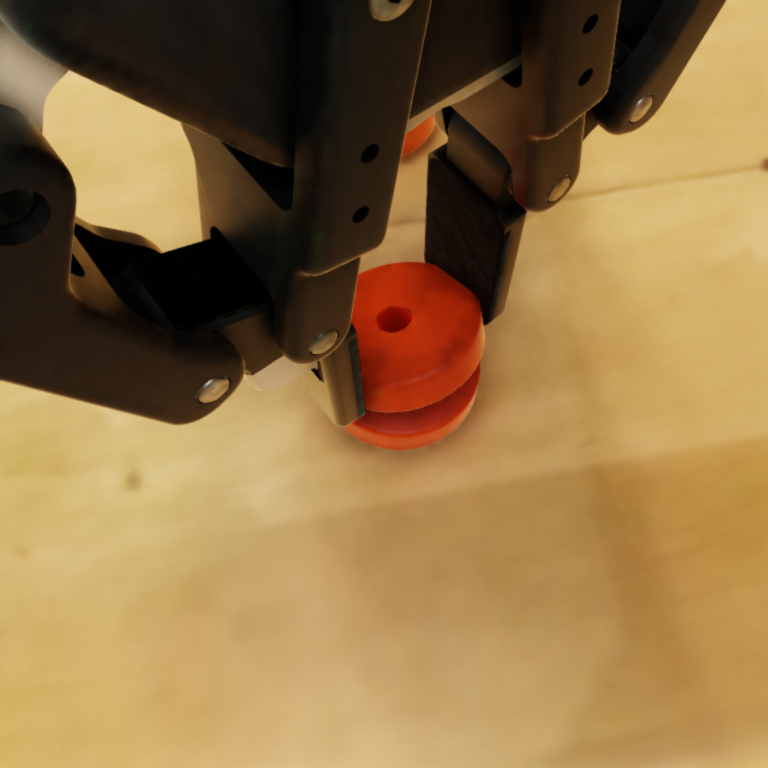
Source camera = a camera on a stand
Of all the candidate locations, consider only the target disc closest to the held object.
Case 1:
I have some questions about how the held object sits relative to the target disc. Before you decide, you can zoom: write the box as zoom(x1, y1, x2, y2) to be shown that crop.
zoom(240, 220, 550, 530)
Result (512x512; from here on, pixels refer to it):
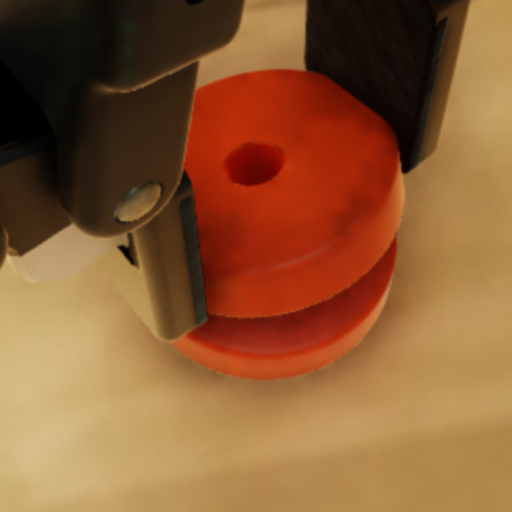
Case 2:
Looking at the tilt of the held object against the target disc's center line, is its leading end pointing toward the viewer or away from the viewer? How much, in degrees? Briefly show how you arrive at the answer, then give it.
Leading end at (266, 210)
10 mm back along its center line: (252, 158)
If it were straight, that would be at (267, 172)
The difference has a component of 15.1 px away from the viewer
At about 6.72 px/mm, that's 15.1 / 6.72 = 2.2 mm
Its tail end leans asin(2.2 / 10) = 13° that way, so its leading end points toward the viewer
Answer: toward, 13°
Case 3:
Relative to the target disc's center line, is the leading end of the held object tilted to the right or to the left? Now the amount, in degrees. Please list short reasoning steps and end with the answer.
Leading end at (266, 210)
10 mm back along its center line: (252, 158)
If it were straight, that would be at (267, 172)
The difference has a component of 15.4 px to the left
At about 7.83 px/mm, that's 15.4 / 7.83 = 2.0 mm
Its tail end leans asin(2.0 / 10) = 12° that way, so its leading end points to the right
Answer: right, 12°
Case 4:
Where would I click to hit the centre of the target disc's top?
(264, 233)
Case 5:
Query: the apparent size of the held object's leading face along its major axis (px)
275 px
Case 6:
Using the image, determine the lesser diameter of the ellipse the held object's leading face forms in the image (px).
200 px
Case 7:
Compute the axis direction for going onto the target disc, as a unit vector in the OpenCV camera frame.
[0.01, 0.44, 0.90]
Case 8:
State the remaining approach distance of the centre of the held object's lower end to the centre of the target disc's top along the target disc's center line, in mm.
6.4 mm
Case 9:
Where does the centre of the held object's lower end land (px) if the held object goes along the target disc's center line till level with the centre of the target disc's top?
(266, 233)
